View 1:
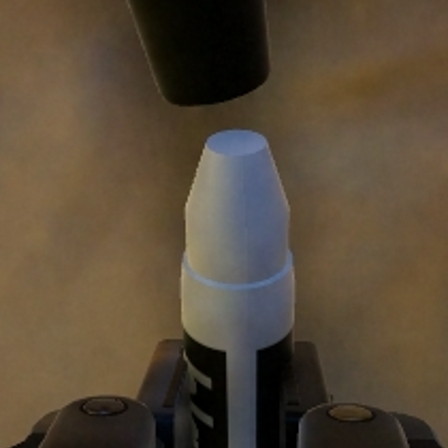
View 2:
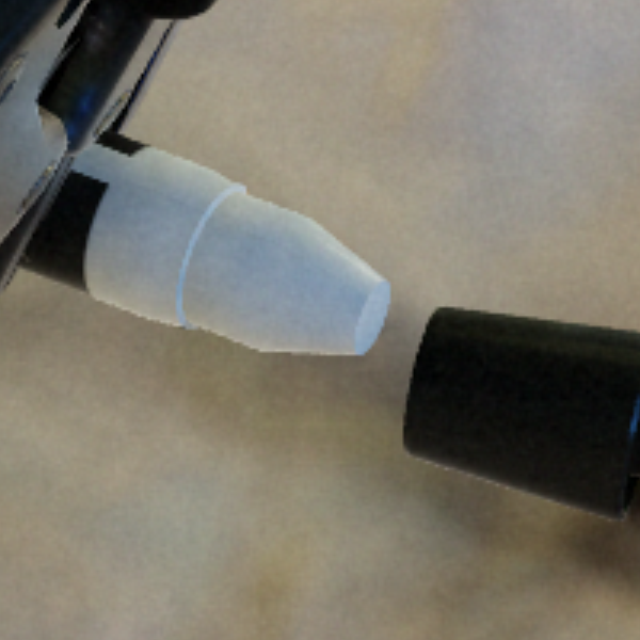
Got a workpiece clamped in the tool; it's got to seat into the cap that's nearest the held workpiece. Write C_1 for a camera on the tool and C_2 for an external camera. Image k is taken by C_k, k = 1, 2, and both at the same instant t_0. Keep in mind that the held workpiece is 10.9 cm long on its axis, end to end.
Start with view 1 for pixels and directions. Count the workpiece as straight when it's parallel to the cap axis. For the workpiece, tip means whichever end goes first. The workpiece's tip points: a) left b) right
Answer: b
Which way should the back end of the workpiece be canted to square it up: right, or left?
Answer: It should be canted right.
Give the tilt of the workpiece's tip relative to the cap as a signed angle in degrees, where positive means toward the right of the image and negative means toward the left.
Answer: +11°
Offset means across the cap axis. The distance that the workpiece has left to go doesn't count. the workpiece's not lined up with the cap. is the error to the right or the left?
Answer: to the right
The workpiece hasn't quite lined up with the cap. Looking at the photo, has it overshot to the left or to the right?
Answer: It has overshot to the right.
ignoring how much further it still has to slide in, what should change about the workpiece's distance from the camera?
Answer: make it farther
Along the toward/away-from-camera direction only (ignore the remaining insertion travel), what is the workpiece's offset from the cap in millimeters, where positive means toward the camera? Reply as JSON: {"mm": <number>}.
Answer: {"mm": 10}
